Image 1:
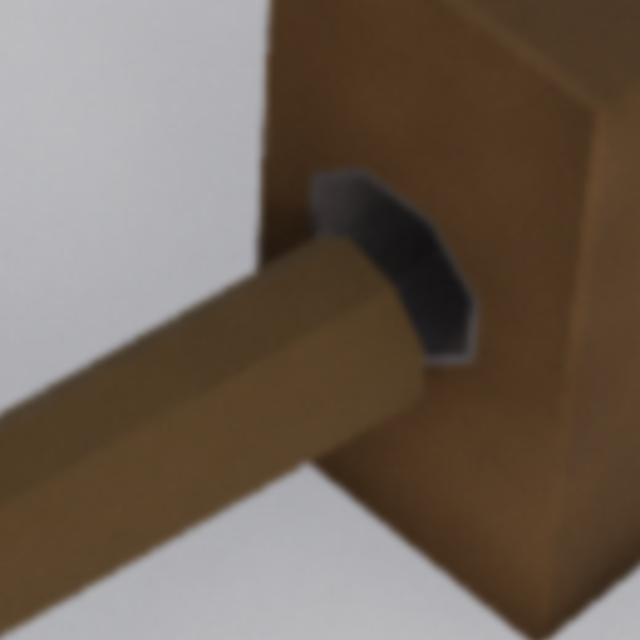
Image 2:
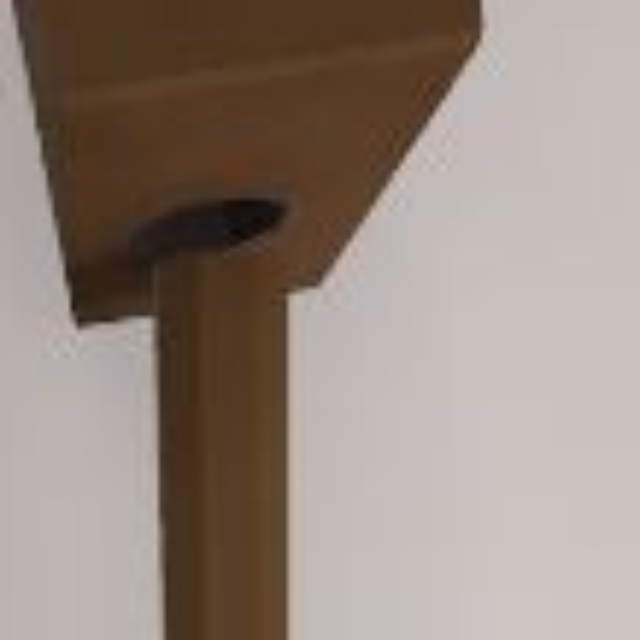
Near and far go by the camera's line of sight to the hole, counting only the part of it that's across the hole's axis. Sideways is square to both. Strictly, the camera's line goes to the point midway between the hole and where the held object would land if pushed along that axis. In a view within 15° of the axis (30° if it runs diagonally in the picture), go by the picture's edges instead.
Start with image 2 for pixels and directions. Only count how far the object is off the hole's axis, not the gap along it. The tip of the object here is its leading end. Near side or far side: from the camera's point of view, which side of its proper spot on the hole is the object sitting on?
Far side
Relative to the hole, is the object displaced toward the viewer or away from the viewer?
Away from the viewer
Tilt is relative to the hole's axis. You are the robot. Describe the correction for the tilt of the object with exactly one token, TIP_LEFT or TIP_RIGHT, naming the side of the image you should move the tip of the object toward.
TIP_LEFT
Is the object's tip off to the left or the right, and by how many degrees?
The right, 9°
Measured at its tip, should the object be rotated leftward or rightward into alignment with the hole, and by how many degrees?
Leftward, 9°
